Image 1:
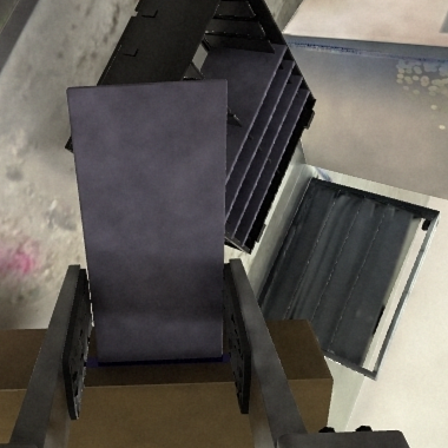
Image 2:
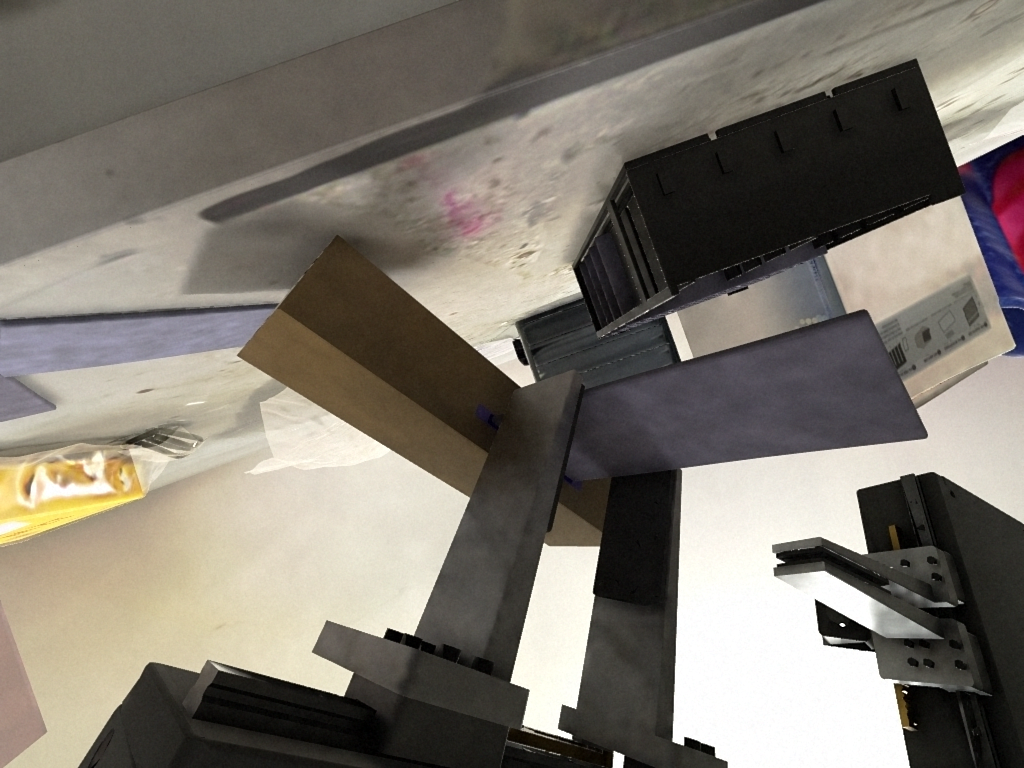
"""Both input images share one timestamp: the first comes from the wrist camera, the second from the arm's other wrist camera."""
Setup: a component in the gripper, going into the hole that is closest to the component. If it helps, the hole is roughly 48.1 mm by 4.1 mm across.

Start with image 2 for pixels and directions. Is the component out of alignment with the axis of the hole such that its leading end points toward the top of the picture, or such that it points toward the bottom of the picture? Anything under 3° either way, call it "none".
none
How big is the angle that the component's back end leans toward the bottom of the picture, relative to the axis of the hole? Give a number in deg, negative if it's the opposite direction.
0
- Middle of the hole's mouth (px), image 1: [160, 360]
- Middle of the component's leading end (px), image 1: [160, 358]
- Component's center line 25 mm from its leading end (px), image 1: [157, 306]
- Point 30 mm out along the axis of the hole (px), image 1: [157, 296]
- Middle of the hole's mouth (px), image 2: [533, 451]
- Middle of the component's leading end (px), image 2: [535, 450]
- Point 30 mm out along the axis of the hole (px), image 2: [598, 437]
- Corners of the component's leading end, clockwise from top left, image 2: [492, 415], [574, 475], [572, 481], [490, 422]
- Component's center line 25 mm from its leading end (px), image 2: [588, 440]
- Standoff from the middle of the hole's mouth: 1 mm
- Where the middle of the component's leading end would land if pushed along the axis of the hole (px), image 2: [533, 451]
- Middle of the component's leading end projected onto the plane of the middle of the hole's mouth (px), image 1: [160, 360]
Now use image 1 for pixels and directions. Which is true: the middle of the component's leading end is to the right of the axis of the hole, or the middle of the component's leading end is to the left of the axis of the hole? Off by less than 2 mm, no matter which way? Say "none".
none
